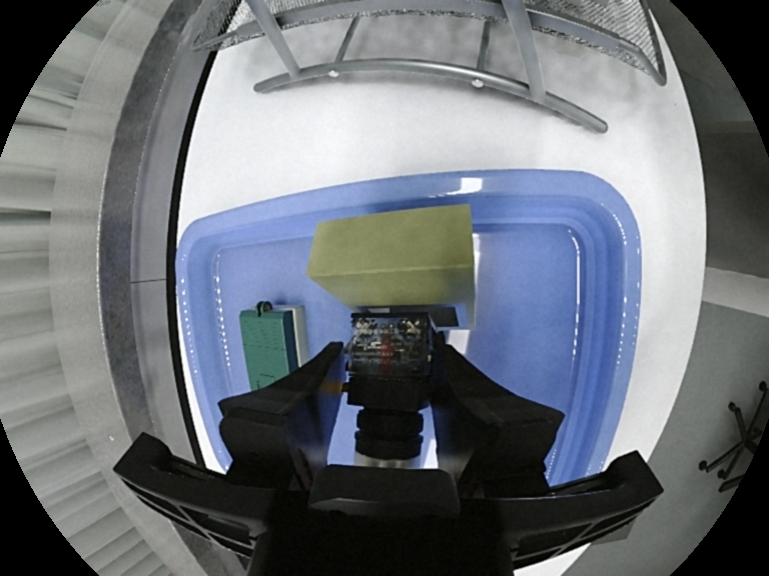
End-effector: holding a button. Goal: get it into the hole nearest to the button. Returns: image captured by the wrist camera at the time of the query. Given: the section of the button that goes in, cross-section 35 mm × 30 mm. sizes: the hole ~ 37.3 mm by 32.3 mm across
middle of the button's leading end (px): [397, 321]
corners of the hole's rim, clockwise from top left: [366, 308], [454, 306], [459, 326], [388, 327]
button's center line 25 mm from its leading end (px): [393, 375]
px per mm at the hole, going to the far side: 0.6
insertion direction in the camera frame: [0.08, -0.93, 0.37]
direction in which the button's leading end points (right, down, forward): [0.07, -0.94, 0.35]
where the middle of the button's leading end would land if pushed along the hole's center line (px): [397, 317]
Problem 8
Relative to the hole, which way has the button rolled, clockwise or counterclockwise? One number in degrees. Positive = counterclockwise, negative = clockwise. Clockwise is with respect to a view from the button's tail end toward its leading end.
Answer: -1
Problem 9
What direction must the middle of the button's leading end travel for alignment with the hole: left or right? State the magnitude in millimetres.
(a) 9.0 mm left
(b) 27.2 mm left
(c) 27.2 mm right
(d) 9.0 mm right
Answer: d
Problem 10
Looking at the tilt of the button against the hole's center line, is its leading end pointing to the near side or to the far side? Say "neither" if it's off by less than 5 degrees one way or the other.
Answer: neither
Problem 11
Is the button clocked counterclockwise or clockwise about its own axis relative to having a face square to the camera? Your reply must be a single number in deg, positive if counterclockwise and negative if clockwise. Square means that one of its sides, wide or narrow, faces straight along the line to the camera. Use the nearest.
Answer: 15
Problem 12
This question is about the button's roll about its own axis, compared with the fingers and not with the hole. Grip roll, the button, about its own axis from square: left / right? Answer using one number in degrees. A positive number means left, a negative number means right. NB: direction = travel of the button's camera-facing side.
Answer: 15
